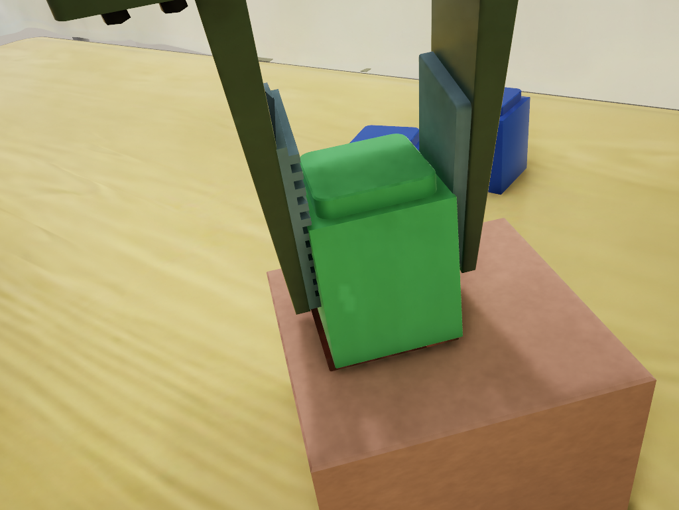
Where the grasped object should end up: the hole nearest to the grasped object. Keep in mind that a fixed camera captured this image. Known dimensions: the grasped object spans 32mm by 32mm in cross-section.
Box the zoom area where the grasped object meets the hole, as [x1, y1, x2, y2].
[190, 140, 550, 500]
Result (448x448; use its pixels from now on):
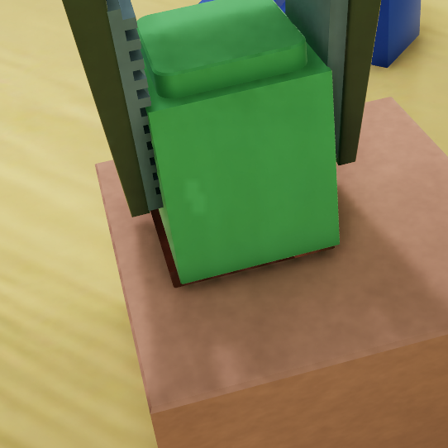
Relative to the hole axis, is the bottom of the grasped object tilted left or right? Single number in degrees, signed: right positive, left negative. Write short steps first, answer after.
Bottom at (240, 216)
30 mm back along its center line: (223, 92)
If it were straight, that would be at (226, 93)
The difference has a component of 3.2 px left
At about 5.29 px/mm, that's 3.2 / 5.29 = 0.6 mm
Its top leans asin(0.6 / 30) = 1° that way, so its bottom points right
Answer: +1
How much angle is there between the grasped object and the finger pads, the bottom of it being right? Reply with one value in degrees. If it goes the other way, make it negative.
0
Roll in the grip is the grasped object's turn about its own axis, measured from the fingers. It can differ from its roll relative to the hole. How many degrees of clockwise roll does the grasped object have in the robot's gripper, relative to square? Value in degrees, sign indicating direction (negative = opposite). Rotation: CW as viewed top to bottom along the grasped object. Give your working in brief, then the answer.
Across its bottom, its midline runs from (166, 234) to (312, 198)
Square in the fingers, that would run from (166, 234) to (312, 198)
So it's rolled about 0°
Answer: 0
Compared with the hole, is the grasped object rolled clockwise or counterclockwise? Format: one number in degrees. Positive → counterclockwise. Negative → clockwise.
-1
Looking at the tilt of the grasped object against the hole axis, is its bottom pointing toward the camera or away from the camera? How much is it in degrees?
toward, 1 deg
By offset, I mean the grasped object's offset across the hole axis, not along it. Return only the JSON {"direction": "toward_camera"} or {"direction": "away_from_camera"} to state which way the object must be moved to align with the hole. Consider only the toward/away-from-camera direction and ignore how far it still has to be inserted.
{"direction": "away_from_camera"}
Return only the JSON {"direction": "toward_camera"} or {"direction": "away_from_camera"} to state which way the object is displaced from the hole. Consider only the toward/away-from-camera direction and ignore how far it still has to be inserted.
{"direction": "toward_camera"}
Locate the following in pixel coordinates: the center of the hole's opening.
(233, 217)
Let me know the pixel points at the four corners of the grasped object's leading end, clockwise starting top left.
(153, 191), (288, 159), (340, 245), (181, 285)
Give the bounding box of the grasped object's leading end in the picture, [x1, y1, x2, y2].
[153, 159, 340, 285]
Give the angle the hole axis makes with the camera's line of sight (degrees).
51 deg
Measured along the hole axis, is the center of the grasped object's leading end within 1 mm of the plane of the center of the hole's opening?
yes
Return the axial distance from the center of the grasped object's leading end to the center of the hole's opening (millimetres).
0.8 mm
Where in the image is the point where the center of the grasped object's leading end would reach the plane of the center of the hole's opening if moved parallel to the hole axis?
(240, 219)
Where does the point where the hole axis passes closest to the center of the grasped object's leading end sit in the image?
(232, 214)
